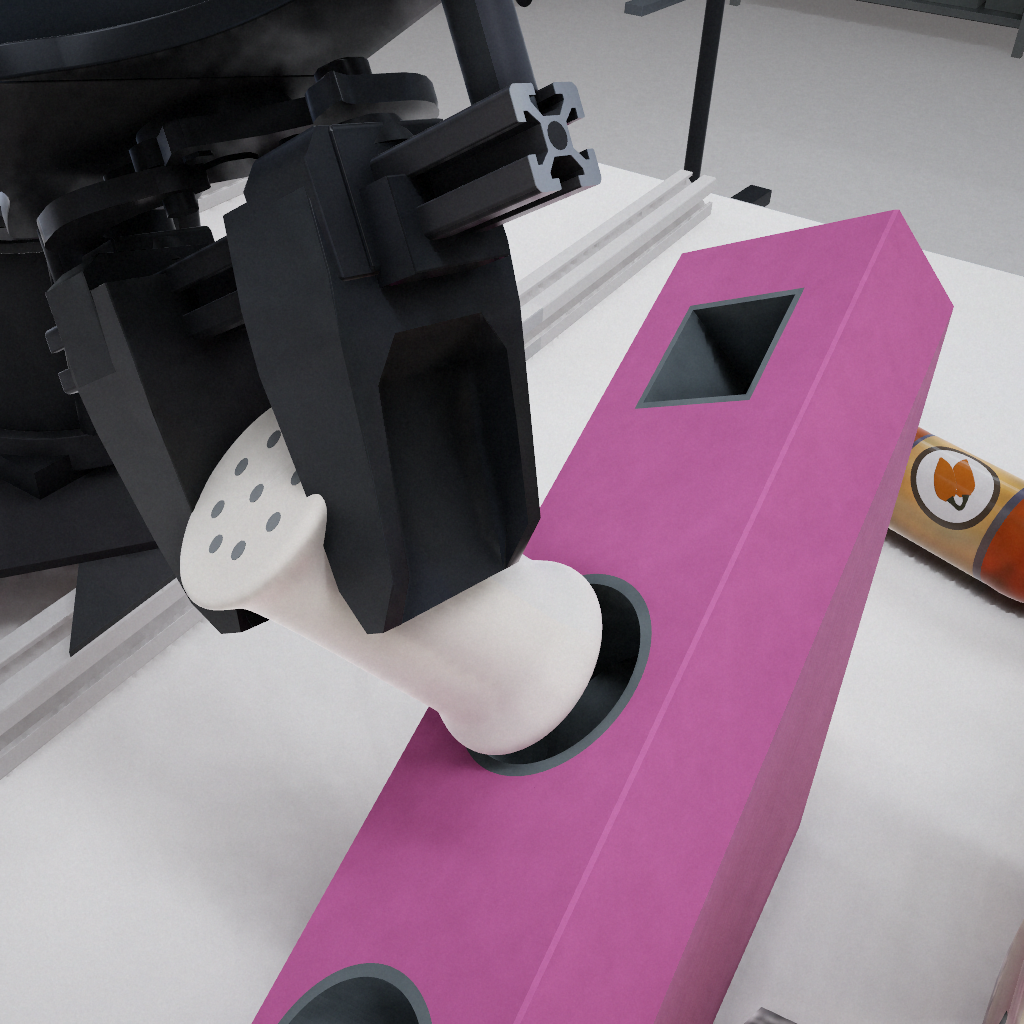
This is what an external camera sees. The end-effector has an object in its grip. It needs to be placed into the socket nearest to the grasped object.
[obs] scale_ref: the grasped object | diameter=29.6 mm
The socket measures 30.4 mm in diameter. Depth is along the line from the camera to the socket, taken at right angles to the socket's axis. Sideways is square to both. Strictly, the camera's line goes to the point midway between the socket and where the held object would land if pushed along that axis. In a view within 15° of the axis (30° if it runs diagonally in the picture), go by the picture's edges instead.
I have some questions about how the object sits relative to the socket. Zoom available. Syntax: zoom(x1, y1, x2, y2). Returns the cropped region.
zoom(320, 340, 910, 930)
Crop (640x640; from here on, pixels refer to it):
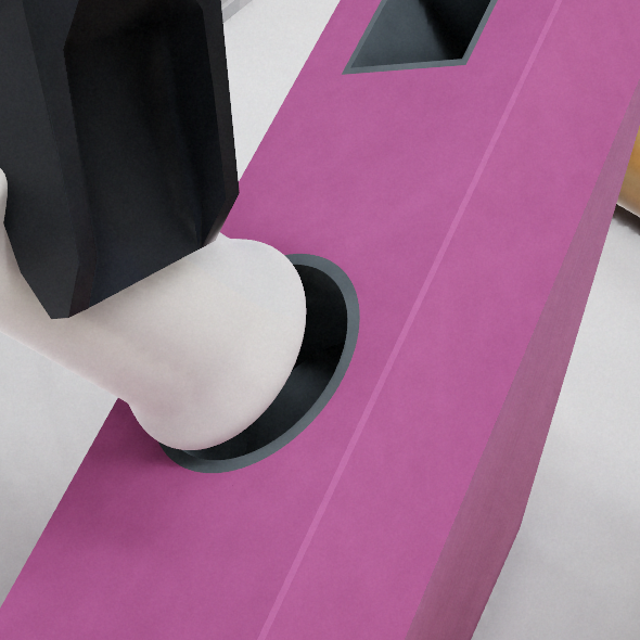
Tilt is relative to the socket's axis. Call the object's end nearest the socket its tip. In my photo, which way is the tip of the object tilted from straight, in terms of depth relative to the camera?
Away from the camera
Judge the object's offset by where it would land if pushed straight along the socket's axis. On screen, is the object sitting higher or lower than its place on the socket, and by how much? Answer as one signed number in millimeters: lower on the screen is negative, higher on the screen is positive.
-2 mm
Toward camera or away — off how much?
1 mm away from the camera.
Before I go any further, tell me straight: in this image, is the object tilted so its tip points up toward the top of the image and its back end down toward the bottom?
Yes
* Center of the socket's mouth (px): [251, 358]
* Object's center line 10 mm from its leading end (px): [169, 314]
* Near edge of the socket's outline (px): [309, 409]
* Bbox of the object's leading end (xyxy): [138, 246, 309, 452]
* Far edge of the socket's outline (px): [201, 313]
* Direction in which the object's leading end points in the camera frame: [0.65, 0.48, 0.59]
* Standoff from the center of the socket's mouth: 4 mm
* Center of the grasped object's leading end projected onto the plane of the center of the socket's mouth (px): [238, 362]
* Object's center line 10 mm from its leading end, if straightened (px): [174, 304]
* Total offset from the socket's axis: 2 mm
